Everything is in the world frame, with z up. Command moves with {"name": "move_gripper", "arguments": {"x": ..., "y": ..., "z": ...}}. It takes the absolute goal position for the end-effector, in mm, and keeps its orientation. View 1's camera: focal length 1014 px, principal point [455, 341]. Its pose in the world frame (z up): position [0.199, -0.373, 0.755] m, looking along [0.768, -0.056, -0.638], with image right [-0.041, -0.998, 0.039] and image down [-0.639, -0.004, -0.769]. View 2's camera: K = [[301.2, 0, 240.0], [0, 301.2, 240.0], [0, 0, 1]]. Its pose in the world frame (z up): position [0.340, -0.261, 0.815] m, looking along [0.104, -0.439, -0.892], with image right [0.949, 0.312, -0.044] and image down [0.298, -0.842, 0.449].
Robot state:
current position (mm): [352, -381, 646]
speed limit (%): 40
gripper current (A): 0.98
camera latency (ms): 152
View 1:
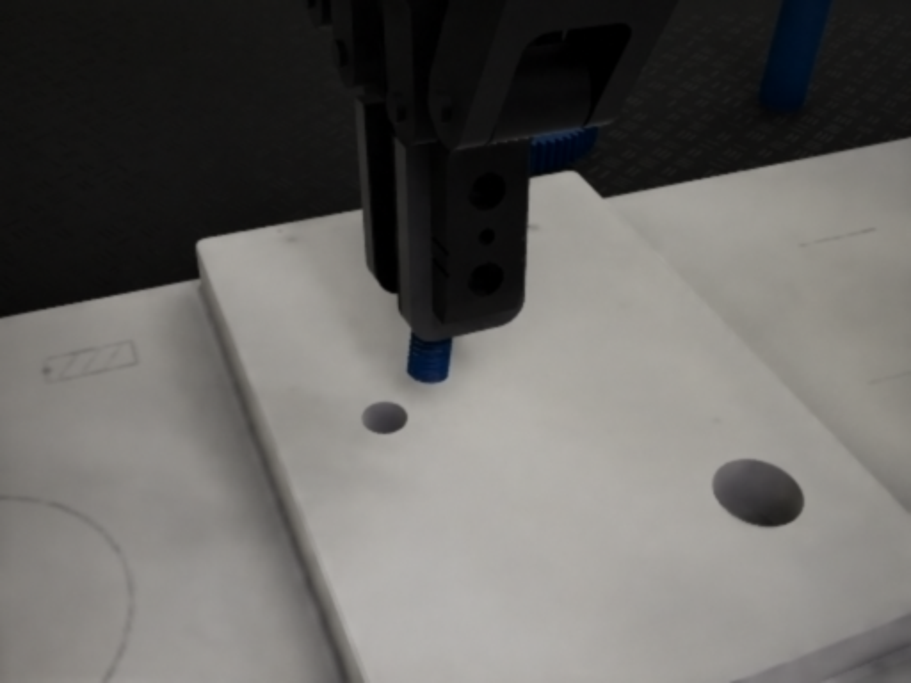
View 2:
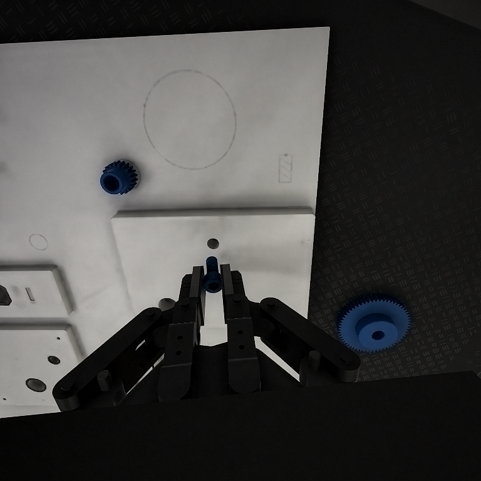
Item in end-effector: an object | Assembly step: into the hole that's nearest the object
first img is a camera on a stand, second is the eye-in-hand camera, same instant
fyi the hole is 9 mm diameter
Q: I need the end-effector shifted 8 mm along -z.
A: {"name": "move_gripper", "arguments": {"x": 352, "y": -381, "z": 638}}
